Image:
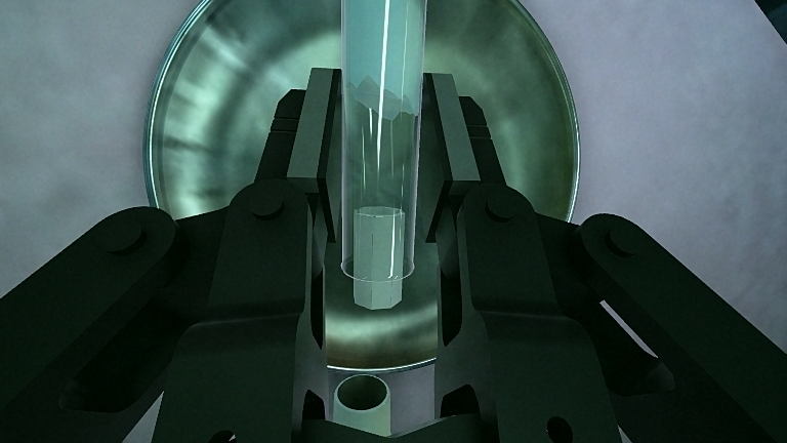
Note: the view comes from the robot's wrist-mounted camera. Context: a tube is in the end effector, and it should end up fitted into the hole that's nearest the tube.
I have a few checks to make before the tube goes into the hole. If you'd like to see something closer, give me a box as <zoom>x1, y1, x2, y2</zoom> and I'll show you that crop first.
<zoom>160, 43, 560, 443</zoom>
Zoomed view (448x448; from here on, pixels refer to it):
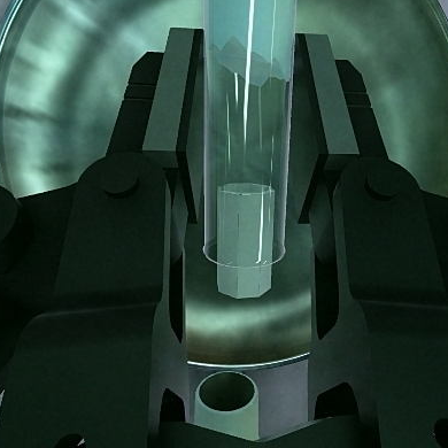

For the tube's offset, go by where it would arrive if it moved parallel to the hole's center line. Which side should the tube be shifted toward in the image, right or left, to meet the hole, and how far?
Left, 3.9 mm

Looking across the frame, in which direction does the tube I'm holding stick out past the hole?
To the right.

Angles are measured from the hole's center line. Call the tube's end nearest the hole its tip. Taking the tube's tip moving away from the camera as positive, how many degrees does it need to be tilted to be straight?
-4°

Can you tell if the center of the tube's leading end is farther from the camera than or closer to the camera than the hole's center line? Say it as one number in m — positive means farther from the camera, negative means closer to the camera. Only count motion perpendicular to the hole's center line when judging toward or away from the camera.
-0.0032

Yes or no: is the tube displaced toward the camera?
Yes

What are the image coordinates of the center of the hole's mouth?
(227, 390)

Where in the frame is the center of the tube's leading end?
(243, 284)

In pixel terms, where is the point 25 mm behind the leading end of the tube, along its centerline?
(245, 192)

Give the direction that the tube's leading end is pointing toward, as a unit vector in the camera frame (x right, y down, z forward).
[-0.03, 0.97, 0.24]

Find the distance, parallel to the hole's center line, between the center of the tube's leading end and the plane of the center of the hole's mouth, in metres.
0.0338 m

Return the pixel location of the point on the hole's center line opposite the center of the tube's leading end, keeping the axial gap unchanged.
(229, 280)
